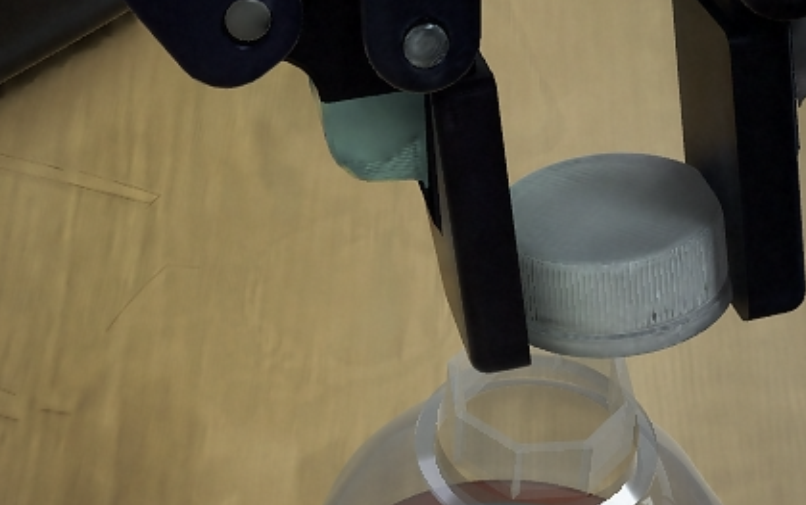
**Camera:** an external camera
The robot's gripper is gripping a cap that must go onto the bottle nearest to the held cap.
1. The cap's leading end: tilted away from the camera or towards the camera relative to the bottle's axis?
towards
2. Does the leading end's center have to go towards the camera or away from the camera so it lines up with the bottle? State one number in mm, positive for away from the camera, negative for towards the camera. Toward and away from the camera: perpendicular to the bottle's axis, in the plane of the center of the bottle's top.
-8
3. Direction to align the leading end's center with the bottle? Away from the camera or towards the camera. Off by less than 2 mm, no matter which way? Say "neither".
towards
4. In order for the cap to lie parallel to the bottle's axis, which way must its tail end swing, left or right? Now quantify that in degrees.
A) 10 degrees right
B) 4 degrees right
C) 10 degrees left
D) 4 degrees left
A
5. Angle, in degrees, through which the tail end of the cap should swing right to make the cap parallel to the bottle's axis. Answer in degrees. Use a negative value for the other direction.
+10
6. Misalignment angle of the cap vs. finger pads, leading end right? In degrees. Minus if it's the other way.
0
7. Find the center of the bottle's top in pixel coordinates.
(540, 383)
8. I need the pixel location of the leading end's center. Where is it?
(612, 292)
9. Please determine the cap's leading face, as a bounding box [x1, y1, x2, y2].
[493, 231, 734, 359]
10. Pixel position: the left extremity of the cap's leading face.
(494, 297)
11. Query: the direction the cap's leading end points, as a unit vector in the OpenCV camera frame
[0.17, 0.85, 0.49]
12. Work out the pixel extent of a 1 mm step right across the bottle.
8.2
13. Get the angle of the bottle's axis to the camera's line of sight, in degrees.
44 degrees
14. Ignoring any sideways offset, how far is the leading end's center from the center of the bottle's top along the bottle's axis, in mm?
9 mm
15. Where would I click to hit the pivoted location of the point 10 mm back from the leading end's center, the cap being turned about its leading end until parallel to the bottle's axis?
(620, 231)
